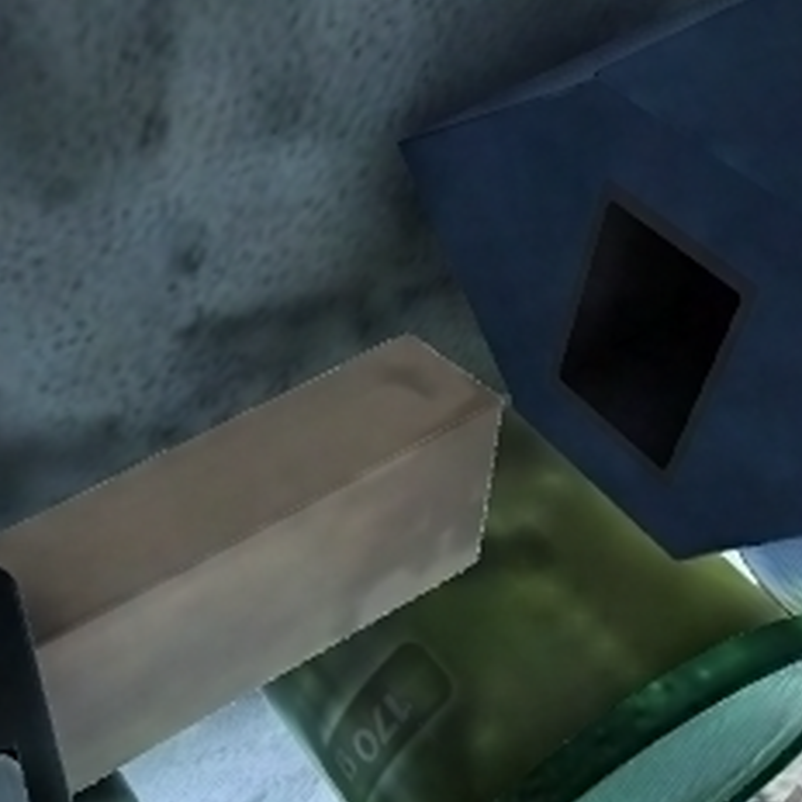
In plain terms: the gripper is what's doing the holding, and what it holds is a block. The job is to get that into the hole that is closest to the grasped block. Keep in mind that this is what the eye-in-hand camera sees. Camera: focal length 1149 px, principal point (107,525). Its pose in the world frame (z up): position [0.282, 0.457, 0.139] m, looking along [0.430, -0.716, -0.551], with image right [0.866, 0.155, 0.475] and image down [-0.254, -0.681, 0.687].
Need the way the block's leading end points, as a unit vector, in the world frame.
[0.97, 0.23, -0.04]

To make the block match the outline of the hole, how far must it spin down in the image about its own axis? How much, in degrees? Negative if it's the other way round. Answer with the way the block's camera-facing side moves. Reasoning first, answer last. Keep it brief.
Across its leading end, its midline runs from (401,416) to (492,486)
Matched to the hole, that would run from (402,409) to (490,492)
So it's rolled about 8° up in the image
=> 8

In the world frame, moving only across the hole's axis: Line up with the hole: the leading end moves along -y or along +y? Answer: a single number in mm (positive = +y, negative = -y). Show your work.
Move down in the image ≈ -0.3 mm, along [0.15, -0.47, 0.87]
Move farther from the camera ≈ -5.6 mm, along [0.27, -0.83, -0.49]
y: -0.3 × -0.47 + -5.6 × -0.83 = 4.8 mm
=> 4.8

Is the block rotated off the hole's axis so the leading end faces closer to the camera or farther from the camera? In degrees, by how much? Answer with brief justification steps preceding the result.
If it were straight, the block would be seen about 63° from end-on
It's seen about 58° from end-on
Its rear end leans 63 - 58 = 5° closer to the camera, so its leading end points farther from the camera
=> 5° farther

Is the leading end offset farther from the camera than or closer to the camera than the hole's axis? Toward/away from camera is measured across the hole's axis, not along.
Farther

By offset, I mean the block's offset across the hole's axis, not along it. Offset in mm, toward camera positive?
-5.6 mm

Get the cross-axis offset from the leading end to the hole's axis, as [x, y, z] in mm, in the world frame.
[-1.6, 4.8, 2.5]

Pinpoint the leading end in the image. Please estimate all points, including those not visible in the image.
(445,449)

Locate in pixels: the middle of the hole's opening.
(638,342)

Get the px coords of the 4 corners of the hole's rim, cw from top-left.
(609,198), (743,296), (664,472), (557,377)

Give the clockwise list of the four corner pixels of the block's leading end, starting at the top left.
(408,329), (507,397), (479,563), (395,492)

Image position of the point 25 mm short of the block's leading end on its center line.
(260,548)

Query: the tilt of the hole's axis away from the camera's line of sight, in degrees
54

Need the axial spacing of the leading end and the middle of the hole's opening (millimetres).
23.3

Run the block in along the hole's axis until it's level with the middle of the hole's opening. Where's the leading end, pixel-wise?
(611,360)
